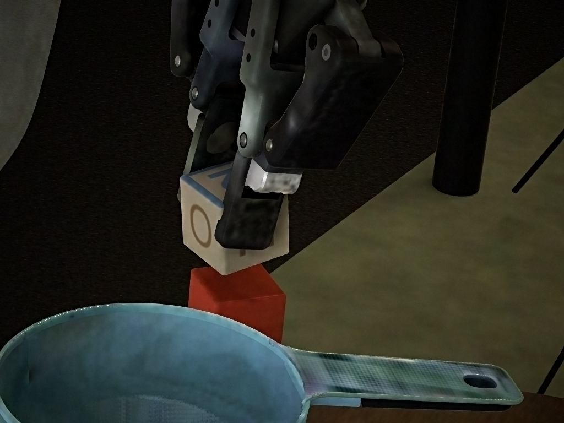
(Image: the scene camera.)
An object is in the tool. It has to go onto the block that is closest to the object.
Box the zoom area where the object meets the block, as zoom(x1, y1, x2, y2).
zoom(140, 180, 320, 360)
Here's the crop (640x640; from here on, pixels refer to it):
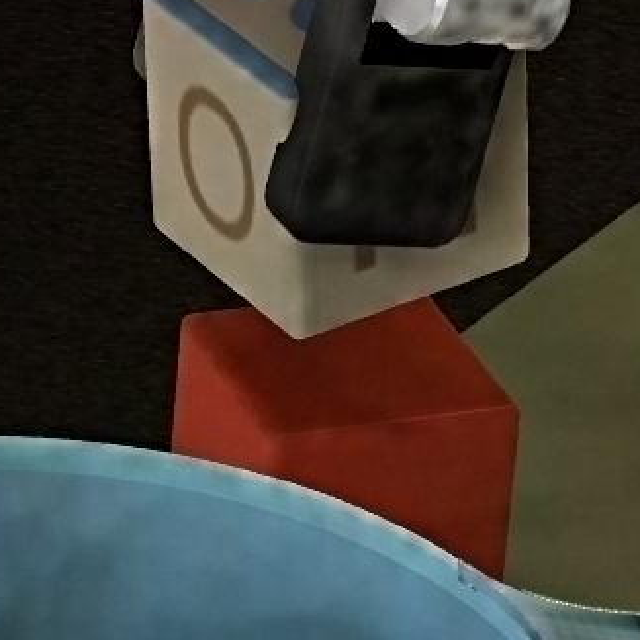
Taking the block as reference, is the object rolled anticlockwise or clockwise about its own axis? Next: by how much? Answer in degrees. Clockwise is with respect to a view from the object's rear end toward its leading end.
Anticlockwise, 11°
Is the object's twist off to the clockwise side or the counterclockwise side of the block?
counterclockwise
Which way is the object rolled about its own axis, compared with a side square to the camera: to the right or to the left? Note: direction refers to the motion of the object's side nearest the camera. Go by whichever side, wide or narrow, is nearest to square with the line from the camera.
Right
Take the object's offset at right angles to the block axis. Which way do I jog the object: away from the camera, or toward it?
away
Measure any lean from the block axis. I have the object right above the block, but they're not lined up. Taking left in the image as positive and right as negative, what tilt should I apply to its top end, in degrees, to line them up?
-6°
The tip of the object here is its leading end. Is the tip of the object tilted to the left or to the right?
The tip is tilted to the right.
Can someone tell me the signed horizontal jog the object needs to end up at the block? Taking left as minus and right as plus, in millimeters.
+2.2 mm
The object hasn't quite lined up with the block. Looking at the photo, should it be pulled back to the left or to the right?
It should be pulled back to the right.
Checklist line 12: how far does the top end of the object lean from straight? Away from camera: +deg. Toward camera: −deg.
-3°
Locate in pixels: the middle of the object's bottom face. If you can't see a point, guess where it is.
(340, 245)
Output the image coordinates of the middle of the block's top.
(350, 359)
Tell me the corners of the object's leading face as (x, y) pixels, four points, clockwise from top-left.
(148, 227), (383, 149), (534, 263), (295, 346)
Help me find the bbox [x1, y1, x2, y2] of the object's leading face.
[148, 149, 534, 346]
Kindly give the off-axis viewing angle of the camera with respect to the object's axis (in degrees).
60°
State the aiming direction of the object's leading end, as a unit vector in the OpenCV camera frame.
[0.01, 0.87, 0.49]
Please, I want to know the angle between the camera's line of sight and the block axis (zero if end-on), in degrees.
62°
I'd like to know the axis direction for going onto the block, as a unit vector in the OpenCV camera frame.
[-0.09, 0.89, 0.44]
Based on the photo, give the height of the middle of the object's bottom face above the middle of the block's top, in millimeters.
14.9 mm
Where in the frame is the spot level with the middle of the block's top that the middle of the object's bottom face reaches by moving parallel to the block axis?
(329, 365)
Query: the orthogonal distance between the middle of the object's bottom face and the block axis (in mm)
2.9 mm
